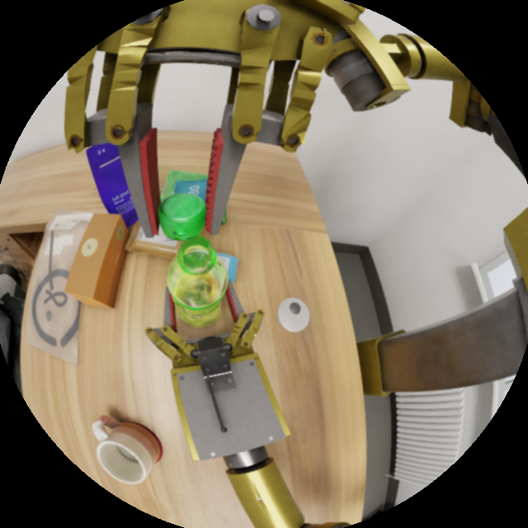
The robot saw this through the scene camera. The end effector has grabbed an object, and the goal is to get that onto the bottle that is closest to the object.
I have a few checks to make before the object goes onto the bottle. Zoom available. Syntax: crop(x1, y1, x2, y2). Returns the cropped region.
crop(120, 180, 230, 290)
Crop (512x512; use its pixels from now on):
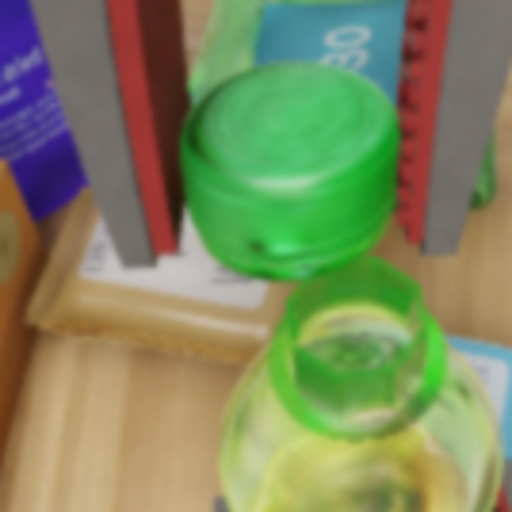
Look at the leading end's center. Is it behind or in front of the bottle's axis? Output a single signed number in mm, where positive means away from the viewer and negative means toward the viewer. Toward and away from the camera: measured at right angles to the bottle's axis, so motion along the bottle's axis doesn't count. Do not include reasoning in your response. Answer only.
3
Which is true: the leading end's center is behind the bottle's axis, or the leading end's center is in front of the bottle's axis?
behind
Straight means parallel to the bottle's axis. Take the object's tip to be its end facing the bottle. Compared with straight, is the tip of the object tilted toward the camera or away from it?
The tip is tilted 10° toward the camera.
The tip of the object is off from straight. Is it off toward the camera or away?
toward
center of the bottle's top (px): (356, 315)
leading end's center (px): (293, 212)
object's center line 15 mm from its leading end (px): (289, 126)
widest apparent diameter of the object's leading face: 194 px
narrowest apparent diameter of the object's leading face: 132 px
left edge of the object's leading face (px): (197, 218)
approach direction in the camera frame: [-0.30, 0.44, 0.85]
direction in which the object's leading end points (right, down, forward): [-0.26, 0.60, 0.76]
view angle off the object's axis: 48°
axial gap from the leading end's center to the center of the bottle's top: 24 mm
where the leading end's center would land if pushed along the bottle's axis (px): (301, 302)
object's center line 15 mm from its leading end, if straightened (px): (288, 140)
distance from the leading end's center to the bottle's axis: 10 mm
